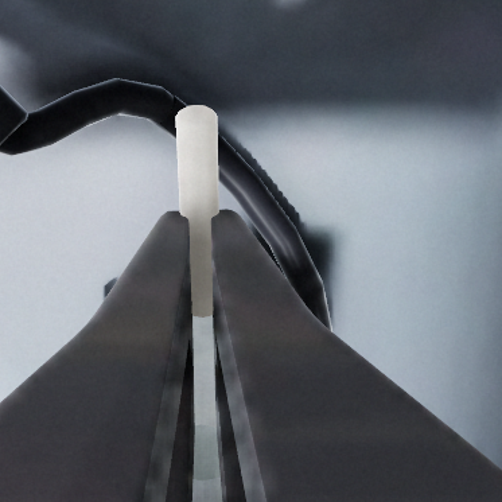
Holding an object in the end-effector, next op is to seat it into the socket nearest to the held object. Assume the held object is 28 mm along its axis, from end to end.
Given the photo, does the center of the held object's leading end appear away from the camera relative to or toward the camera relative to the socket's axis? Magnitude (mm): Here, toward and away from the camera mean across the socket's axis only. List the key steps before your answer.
Leading end at (202, 307), socket at (201, 451)
Gap along the axis ≈ 26.2 mm
Pushed straight in, it lands at (197, 453)
Its miss has a component of 1.9 px toward the camera
Scale that way ≈ 6.01 px/mm
Offset = 1.9 / 6.01 = 0.3 mm
So: toward, 0.3 mm
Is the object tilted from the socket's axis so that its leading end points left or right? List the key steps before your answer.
Leading end at (202, 307)
20 mm back along its center line: (198, 173)
If it were straight, that would be at (207, 173)
The difference has a component of 9.3 px left
At about 8.73 px/mm, that's 9.3 / 8.73 = 1.1 mm
Its back end leans asin(1.1 / 20) = 3° that way, so its leading end points right
So: right
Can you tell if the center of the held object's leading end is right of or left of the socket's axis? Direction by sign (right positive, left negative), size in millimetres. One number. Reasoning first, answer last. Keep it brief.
Leading end at (202, 307), socket at (201, 451)
Gap along the axis ≈ 26.2 mm
Pushed straight in, it lands at (197, 453)
Its miss has a component of 4.8 px left
Scale that way ≈ 7.26 px/mm
Offset = 4.8 / 7.26 = 0.7 mm
So: -0.7
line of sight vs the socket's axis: 40 deg
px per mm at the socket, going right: 7.2
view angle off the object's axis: 48 deg
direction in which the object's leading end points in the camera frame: [0.02, 0.88, 0.47]
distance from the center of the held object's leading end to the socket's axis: 0.7 mm
